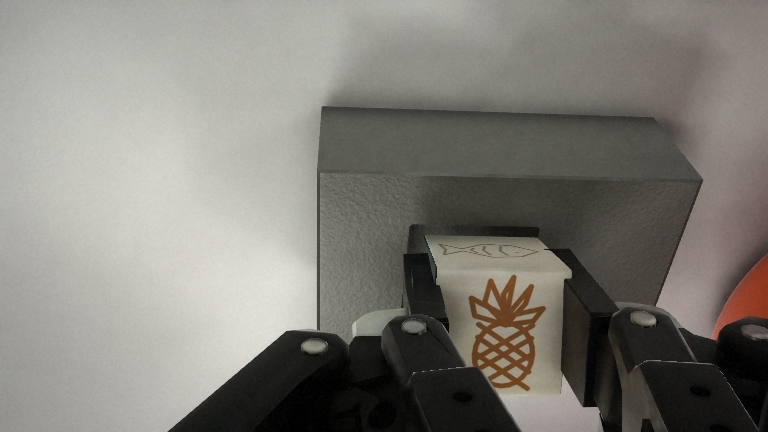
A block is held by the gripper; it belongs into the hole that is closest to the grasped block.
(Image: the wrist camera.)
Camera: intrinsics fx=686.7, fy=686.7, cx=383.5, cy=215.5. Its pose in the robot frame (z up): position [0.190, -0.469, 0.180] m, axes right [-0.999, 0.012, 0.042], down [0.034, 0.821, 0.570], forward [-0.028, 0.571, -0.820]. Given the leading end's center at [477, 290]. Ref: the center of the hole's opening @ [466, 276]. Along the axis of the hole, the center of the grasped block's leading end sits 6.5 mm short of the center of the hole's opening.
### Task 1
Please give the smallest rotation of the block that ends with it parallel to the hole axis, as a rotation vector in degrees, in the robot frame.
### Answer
[-23, 0, 0]
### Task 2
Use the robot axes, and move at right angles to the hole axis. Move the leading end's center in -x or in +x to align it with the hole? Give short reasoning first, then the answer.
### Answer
Move right ≈ -1.9 mm, along [-0.97, -0.23, 0.00]
Move away from the camera ≈ 0.0 mm, along [-0.23, 0.97, 0.00]
x: -1.9 × -0.97 + 0.0 × -0.23 = 1.8 mm
So: +x
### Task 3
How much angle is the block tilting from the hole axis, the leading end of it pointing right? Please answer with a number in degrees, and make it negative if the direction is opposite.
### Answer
-5
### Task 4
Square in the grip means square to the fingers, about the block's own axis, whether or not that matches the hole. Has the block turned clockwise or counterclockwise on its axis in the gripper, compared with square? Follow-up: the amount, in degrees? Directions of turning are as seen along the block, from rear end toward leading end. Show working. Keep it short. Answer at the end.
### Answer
Across its leading end, its midline runs from [420, 289] to [533, 291]
Square in the fingers, that would run from [420, 291] to [533, 290]
So it's rolled about 2° clockwise
So: clockwise, 2 degrees
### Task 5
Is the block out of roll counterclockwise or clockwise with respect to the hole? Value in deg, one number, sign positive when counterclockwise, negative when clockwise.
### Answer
0
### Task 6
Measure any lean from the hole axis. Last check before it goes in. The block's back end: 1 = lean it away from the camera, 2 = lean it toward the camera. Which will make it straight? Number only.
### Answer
1
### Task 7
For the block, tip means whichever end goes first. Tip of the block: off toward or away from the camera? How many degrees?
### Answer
Away, 23°
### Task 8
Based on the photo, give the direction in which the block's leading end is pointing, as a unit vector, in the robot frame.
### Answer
[0.00, 0.40, -0.92]
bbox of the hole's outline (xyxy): [399, 224, 540, 323]
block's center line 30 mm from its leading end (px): [500, 331]
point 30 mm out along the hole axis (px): [484, 357]
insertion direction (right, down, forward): [-0.04, -0.57, 0.82]
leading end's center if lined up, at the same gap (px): [470, 292]
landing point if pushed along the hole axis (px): [473, 275]
